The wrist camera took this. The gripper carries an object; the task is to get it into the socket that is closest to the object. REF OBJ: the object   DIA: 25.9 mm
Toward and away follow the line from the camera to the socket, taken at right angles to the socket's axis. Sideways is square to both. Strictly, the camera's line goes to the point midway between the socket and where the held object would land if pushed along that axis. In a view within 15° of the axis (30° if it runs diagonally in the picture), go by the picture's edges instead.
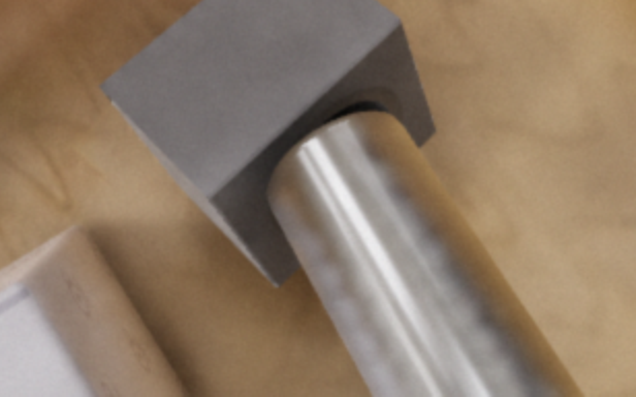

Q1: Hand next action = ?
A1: Tilt the object's tail end 15° up in the image, pivoting on its leading end. Move the object 13.2 mm farther from the camera. Then push it straight in.
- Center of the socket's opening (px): (338, 161)
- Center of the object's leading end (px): (332, 158)
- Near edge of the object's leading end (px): (303, 133)
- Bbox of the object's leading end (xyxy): [263, 106, 397, 206]
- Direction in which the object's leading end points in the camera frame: [-0.51, -0.67, 0.54]
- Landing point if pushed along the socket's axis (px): (309, 137)
